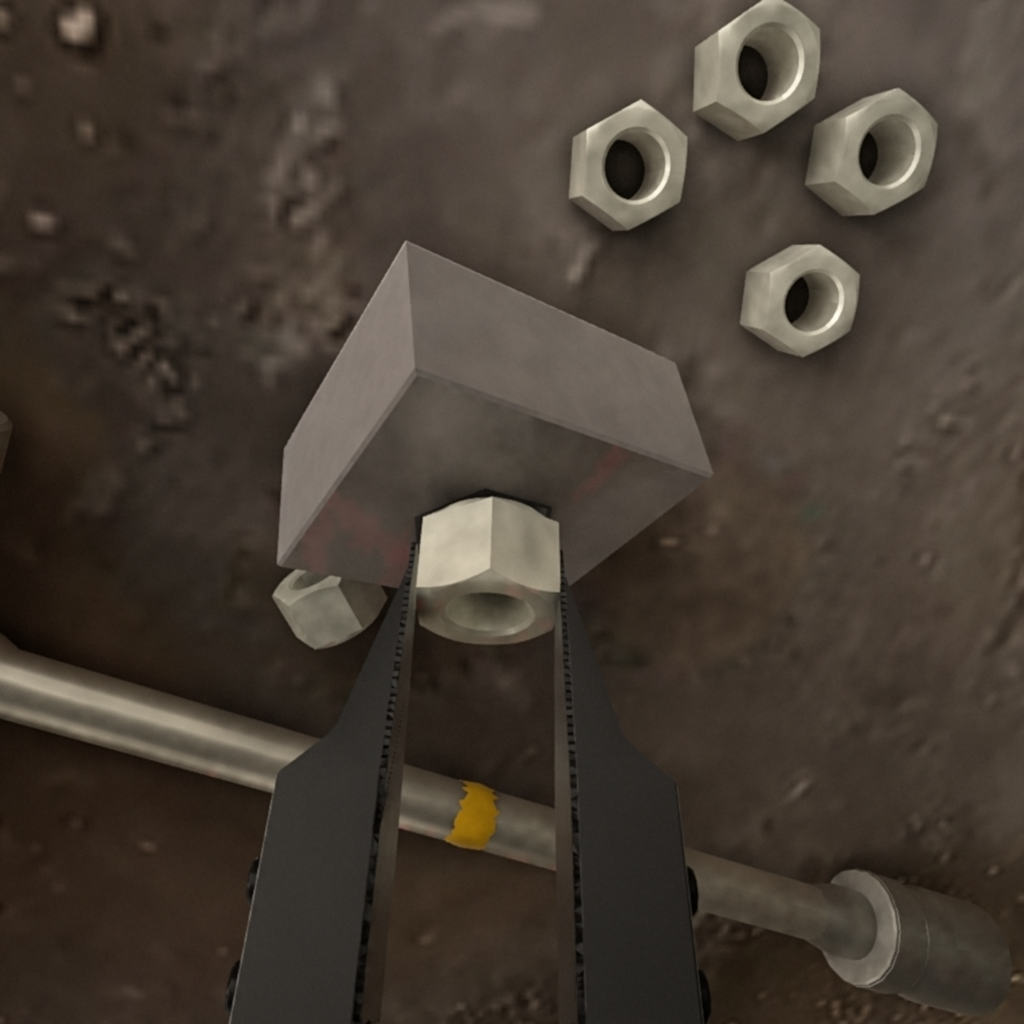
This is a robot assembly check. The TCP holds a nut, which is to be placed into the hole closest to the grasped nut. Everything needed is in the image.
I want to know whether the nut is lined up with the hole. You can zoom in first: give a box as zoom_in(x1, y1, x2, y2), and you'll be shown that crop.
zoom_in(350, 330, 640, 620)
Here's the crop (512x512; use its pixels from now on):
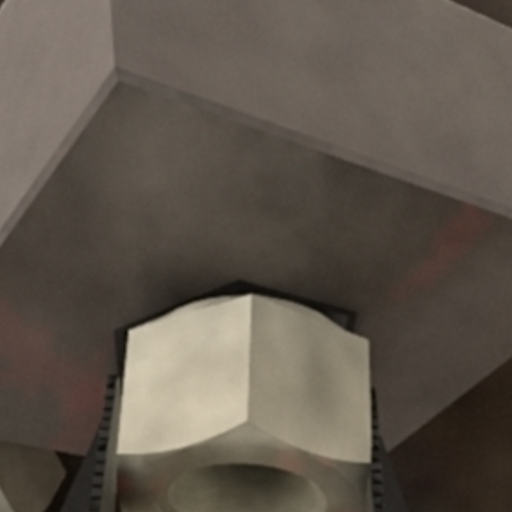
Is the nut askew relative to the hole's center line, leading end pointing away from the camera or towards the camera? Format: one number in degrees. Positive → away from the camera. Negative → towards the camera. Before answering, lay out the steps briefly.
If it were straight, the nut would be seen about 58° from end-on
It's seen about 56° from end-on
Its tail end leans 58 - 56 = 2° towards the camera, so its leading end points away from the camera
Answer: 2
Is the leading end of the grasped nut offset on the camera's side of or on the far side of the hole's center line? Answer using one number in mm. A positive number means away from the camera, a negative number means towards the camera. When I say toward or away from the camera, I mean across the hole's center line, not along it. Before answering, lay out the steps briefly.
Leading end at (247, 358), hole at (235, 359)
Gap along the axis ≈ 5.5 mm
Pushed straight in, it lands at (240, 306)
Its miss has a component of 52.1 px towards the camera
Scale that way ≈ 6.05 px/mm
Offset = 52.1 / 6.05 = 8.6 mm
Answer: -8.6
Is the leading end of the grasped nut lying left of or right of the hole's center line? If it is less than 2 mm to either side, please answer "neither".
neither
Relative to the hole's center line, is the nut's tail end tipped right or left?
left
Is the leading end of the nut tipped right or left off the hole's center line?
right
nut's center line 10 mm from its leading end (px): (244, 460)
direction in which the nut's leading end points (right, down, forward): [0.01, -0.82, 0.58]
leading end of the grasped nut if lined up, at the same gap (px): (241, 409)
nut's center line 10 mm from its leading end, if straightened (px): (260, 460)
